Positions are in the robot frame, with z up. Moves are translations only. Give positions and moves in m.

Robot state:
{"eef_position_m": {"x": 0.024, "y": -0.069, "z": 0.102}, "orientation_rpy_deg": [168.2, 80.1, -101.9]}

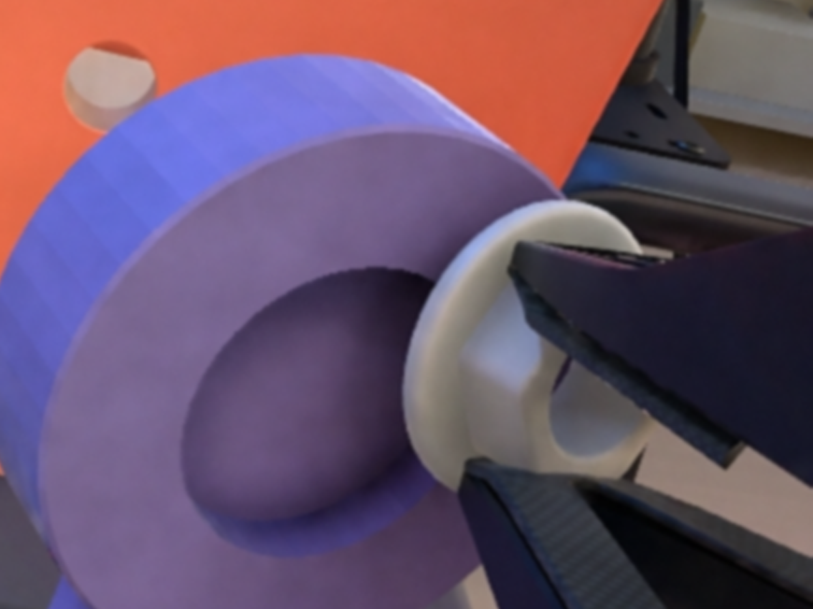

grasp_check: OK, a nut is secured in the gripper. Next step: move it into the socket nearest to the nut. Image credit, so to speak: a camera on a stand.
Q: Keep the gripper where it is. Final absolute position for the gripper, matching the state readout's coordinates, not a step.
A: {"x": 0.024, "y": -0.069, "z": 0.102}
